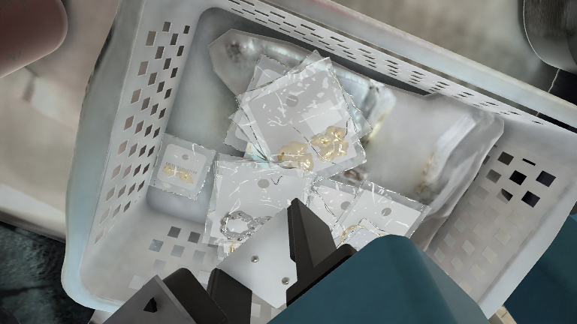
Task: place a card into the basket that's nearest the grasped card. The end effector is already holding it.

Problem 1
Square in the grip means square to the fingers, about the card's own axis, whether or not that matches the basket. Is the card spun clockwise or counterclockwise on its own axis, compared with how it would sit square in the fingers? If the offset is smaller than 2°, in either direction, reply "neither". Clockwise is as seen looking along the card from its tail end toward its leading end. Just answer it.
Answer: neither
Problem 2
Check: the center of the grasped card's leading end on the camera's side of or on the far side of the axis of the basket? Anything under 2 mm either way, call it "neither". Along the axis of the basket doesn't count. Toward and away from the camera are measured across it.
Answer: Far side
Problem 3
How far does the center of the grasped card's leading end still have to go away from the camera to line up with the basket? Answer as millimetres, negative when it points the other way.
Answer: -9
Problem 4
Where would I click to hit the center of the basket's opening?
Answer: (329, 219)
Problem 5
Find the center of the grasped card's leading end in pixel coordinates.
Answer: (280, 261)
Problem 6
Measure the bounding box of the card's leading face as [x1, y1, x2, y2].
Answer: [215, 207, 343, 308]
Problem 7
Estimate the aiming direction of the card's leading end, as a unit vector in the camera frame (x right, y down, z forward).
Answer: [-0.08, -0.45, 0.89]
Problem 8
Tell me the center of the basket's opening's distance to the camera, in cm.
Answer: 22.4 cm
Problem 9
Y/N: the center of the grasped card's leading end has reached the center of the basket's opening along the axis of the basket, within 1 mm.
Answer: No
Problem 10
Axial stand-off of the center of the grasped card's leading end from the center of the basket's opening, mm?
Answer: 14 mm
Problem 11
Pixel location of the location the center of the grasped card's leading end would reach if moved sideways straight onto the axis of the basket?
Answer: (334, 236)
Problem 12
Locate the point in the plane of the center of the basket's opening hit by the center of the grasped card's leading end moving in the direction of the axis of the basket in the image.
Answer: (278, 243)
